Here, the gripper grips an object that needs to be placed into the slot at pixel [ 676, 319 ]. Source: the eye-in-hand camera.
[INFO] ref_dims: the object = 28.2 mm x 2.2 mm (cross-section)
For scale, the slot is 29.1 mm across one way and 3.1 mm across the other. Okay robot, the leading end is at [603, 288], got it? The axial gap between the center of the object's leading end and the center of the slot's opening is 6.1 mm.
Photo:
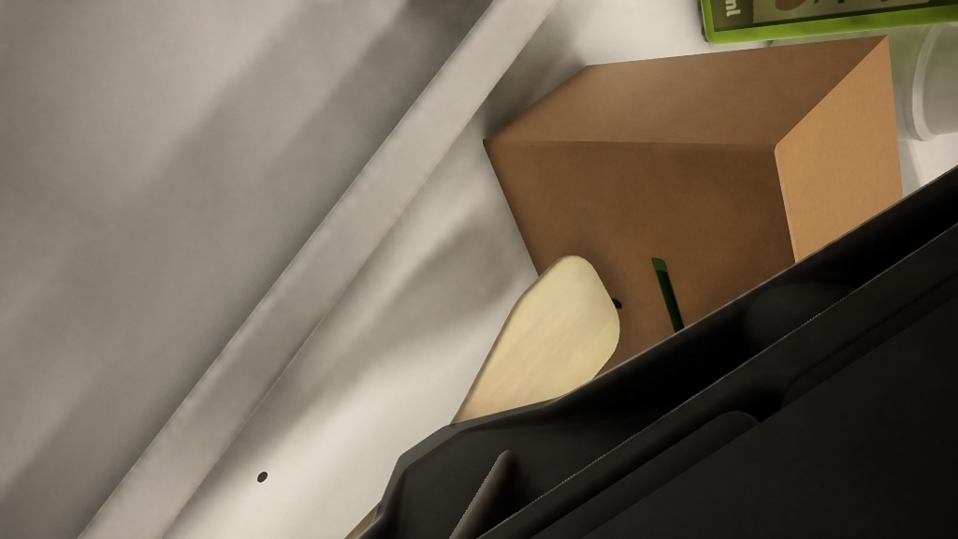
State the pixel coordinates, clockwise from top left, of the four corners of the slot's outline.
[655, 269], [666, 271], [695, 365], [685, 362]

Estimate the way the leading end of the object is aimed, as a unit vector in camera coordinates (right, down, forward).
[0.64, -0.58, 0.51]

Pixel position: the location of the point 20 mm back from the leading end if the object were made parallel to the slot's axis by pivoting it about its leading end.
[549, 339]

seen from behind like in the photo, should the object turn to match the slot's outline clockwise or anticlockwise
clockwise

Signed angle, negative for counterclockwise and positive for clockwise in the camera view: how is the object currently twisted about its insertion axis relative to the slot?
-11°

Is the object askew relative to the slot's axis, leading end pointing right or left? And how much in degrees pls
3° left

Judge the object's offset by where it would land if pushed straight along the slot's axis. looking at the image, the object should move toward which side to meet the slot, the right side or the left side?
the right side

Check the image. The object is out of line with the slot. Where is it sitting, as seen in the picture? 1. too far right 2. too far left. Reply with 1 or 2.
2

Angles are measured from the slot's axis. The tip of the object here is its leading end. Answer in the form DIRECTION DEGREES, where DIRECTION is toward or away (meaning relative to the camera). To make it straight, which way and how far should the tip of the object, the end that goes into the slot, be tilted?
toward 4

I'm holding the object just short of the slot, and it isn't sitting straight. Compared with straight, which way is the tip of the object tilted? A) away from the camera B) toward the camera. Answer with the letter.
A

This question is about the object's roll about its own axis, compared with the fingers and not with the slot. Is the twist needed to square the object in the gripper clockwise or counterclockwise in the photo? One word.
counterclockwise

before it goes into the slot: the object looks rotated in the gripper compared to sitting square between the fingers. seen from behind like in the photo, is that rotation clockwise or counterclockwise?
clockwise
